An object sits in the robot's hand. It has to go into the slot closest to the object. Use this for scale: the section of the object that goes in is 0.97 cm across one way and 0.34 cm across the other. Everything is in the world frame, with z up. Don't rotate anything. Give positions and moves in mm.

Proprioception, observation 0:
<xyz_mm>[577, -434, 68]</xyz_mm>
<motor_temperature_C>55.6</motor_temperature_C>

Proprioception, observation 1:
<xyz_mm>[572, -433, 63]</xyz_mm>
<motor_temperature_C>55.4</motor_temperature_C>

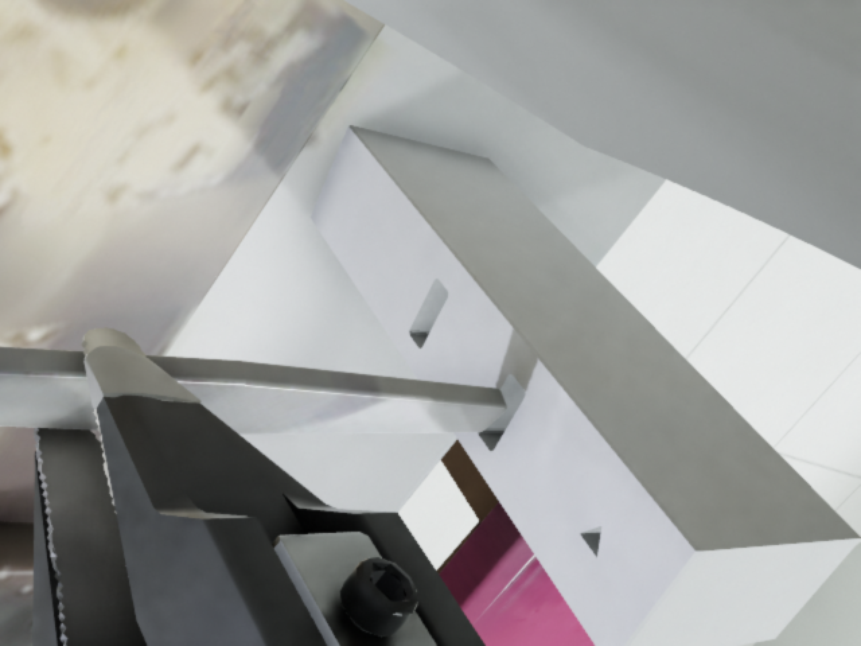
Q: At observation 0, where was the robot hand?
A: [577, -434, 68]
